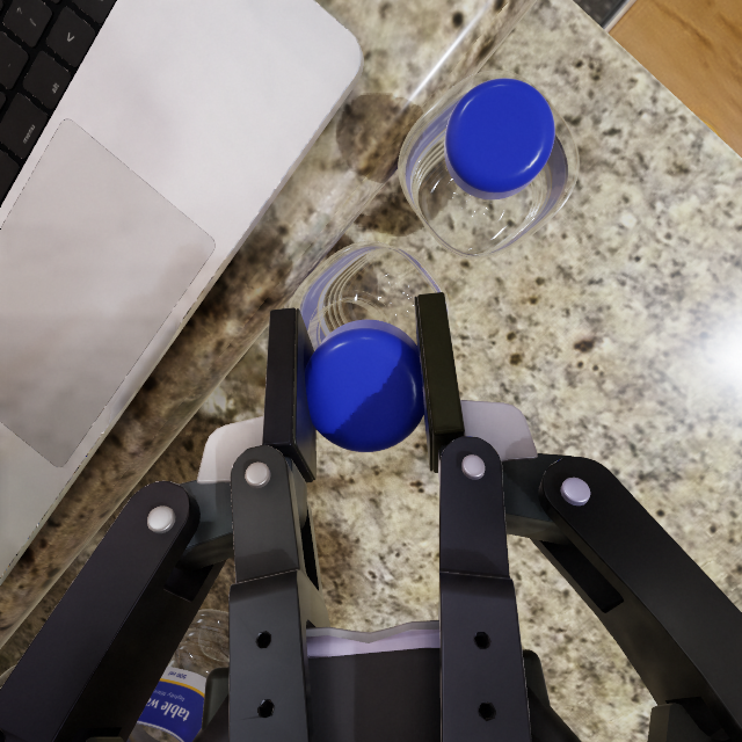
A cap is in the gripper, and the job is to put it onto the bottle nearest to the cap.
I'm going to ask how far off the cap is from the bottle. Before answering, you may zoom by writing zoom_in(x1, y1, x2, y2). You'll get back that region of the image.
zoom_in(270, 230, 560, 520)
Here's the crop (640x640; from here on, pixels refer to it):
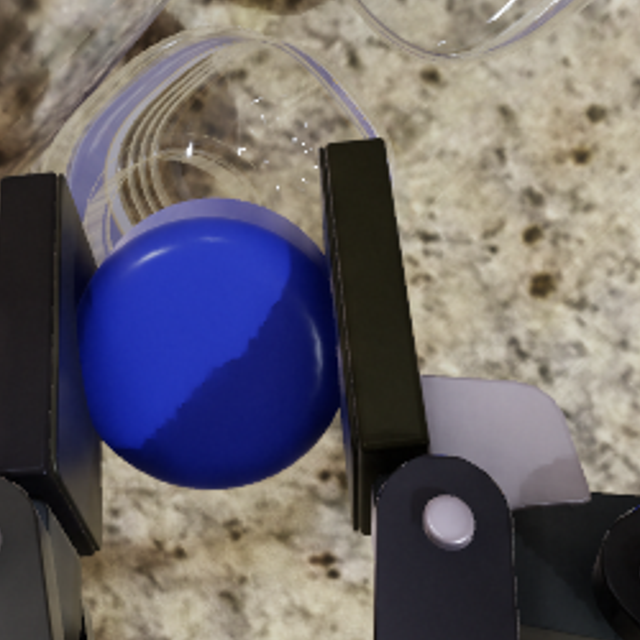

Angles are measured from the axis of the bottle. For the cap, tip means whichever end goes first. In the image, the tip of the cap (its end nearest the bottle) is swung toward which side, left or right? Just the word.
left

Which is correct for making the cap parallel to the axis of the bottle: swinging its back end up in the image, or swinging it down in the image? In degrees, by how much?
0.3° up

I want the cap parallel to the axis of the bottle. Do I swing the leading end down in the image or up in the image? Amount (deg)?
0.3° down

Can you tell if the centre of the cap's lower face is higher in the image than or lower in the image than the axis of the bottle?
lower

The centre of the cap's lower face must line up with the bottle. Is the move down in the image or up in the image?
up

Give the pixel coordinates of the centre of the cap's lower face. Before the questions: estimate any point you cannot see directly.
(216, 324)

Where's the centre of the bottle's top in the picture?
(164, 245)

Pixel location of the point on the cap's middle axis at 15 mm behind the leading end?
(209, 354)

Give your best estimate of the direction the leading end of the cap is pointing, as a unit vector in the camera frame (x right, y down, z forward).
[0.05, -0.20, 0.98]

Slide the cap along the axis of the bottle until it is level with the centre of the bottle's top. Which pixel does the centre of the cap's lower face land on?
(247, 281)
